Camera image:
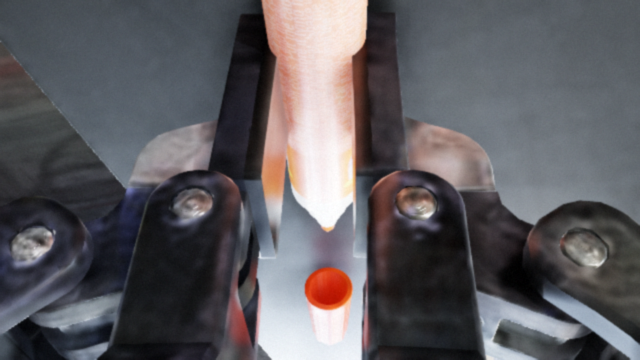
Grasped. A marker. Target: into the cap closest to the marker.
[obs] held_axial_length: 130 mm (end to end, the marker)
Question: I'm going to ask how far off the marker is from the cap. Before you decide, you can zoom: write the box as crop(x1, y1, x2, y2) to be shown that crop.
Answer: crop(170, 80, 420, 330)
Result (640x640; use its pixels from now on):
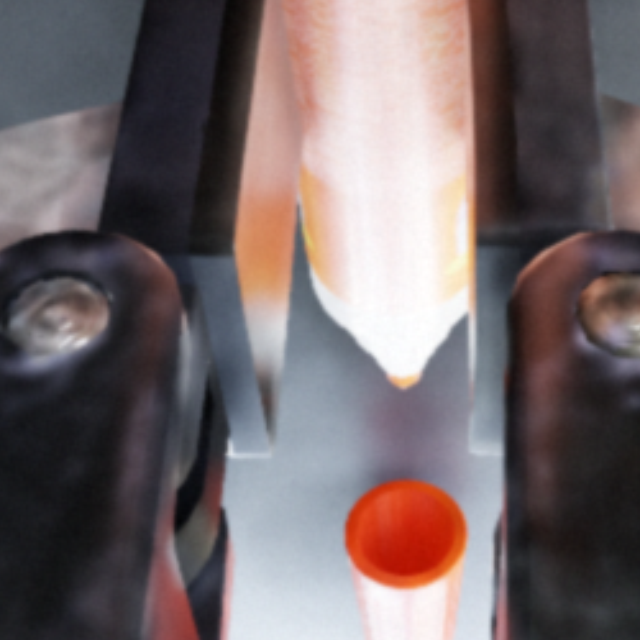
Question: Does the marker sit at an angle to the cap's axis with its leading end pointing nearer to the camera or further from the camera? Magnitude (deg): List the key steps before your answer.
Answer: If it were straight, the marker would be seen about 35° from end-on
It's seen about 25° from end-on
Its rear end leans 35 - 25 = 10° nearer to the camera, so its leading end points further from the camera
=> 10° further
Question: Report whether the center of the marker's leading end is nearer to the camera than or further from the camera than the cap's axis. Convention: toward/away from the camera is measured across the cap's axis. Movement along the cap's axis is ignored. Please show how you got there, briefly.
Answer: Leading end at [404, 382], cap at [405, 531]
Gap along the axis ≈ 23.1 mm
Pushed straight in, it lands at [407, 497]
Its miss has a component of 34.5 px further from the camera
Scale that way ≈ 7.49 px/mm
Offset = 34.5 / 7.49 = 4.6 mm
=> further
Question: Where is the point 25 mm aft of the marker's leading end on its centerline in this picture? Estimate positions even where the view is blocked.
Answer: [397, 267]
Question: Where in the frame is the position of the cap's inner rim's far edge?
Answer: [404, 489]
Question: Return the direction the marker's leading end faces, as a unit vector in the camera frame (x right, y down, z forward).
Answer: [0.04, 0.50, 0.87]
